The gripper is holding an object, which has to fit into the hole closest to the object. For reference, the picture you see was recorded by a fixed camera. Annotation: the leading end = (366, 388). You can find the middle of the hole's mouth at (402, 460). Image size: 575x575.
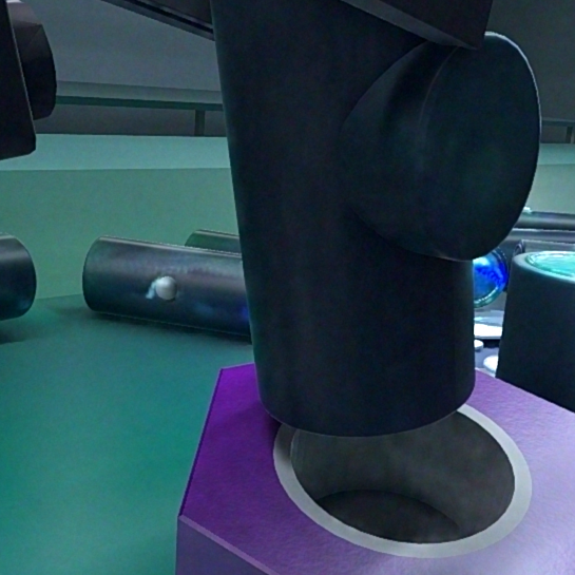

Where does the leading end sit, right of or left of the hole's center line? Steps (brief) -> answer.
Leading end at (366, 388), hole at (402, 460)
Gap along the axis ≈ 10.2 mm
Pushed straight in, it lands at (360, 424)
Its miss has a component of 48.5 px left
Scale that way ≈ 4.54 px/mm
Offset = 48.5 / 4.54 = 10.7 mm
Answer: left
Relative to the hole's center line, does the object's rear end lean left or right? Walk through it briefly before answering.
Leading end at (366, 388)
50 mm back along its center line: (350, 163)
If it were straight, that would be at (402, 178)
The difference has a component of 56.0 px left
At about 5.14 px/mm, that's 56.0 / 5.14 = 10.9 mm
Its rear end leans asin(10.9 / 50) = 13° that way, so its leading end points right
Answer: left
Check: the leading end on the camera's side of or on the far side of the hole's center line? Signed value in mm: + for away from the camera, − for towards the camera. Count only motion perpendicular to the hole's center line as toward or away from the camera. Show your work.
Leading end at (366, 388), hole at (402, 460)
Gap along the axis ≈ 10.2 mm
Pushed straight in, it lands at (360, 424)
Its miss has a component of 27.1 px away from the camera
Scale that way ≈ 2.85 px/mm
Offset = 27.1 / 2.85 = 9.5 mm
Answer: 9.5
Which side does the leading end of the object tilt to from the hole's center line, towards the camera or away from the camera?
towards
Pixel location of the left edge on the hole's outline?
(292, 438)
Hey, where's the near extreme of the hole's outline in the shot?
(390, 540)
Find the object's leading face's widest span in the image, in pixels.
215 px
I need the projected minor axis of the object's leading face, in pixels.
98 px
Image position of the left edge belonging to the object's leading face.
(262, 388)
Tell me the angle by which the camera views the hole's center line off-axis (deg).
50 deg
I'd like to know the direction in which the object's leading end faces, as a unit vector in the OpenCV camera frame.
[0.08, 0.91, 0.41]
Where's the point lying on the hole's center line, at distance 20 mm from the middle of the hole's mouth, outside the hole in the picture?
(418, 386)
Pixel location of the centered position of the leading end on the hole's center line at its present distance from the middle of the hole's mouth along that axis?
(410, 423)
